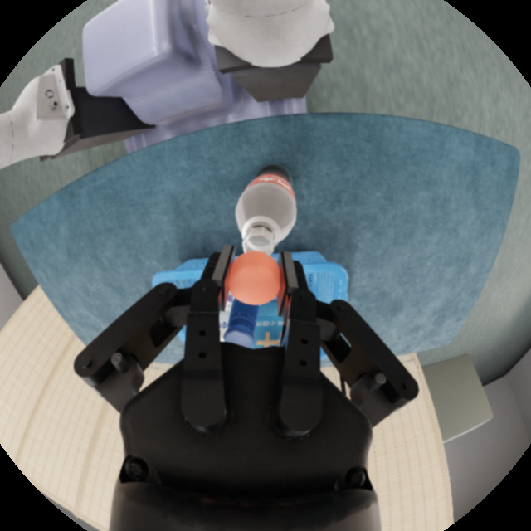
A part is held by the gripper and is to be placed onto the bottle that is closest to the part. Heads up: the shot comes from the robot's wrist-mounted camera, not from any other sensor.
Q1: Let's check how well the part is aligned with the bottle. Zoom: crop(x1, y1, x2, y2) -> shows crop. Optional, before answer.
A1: crop(200, 200, 300, 300)
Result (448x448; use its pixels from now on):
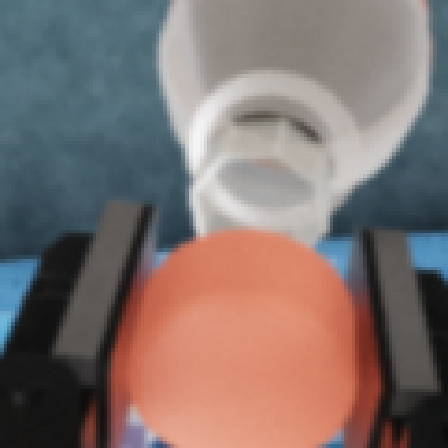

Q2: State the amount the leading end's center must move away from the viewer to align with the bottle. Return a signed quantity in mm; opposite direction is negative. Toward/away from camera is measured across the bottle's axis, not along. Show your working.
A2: Leading end at (247, 314), bottle at (258, 212)
Gap along the axis ≈ 31.5 mm
Pushed straight on, it lands at (270, 202)
Its miss has a component of 12.0 px toward the viewer
Scale that way ≈ 5.2 px/mm
Offset = 12.0 / 5.2 = 2.3 mm
Answer: +2.3

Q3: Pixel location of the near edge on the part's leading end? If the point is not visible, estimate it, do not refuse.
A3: (266, 225)

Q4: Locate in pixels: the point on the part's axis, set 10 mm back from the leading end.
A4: (243, 359)

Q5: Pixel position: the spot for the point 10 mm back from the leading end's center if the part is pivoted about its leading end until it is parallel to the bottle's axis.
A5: (238, 358)

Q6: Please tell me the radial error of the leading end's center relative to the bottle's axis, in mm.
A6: 2.8 mm
